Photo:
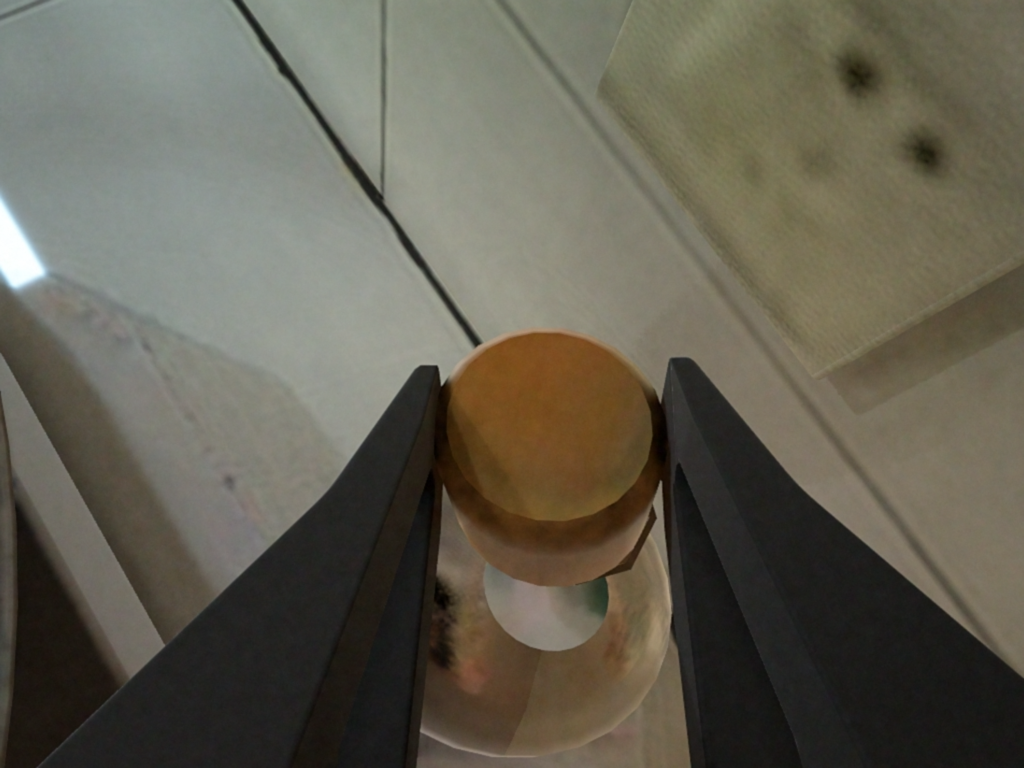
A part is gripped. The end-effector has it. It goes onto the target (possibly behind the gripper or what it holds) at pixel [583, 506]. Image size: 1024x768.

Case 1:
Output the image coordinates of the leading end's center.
(550, 488)
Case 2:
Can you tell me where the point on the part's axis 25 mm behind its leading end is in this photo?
(558, 431)
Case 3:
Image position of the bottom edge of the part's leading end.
(552, 588)
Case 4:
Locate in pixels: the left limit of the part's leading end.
(451, 491)
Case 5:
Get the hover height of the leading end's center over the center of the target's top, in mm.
11.4 mm
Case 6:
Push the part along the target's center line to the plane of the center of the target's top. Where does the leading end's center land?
(537, 496)
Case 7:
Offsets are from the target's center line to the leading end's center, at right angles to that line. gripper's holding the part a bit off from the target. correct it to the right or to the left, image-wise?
to the right
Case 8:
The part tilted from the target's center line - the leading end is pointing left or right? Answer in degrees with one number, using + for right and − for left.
9
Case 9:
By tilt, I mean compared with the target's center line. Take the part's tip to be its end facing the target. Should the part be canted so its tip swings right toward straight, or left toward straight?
Left
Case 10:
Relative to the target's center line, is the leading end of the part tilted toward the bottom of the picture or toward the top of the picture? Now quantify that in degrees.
down, 11 degrees
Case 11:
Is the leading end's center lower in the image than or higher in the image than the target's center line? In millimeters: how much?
higher, 1.7 mm
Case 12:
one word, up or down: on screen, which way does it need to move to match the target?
down
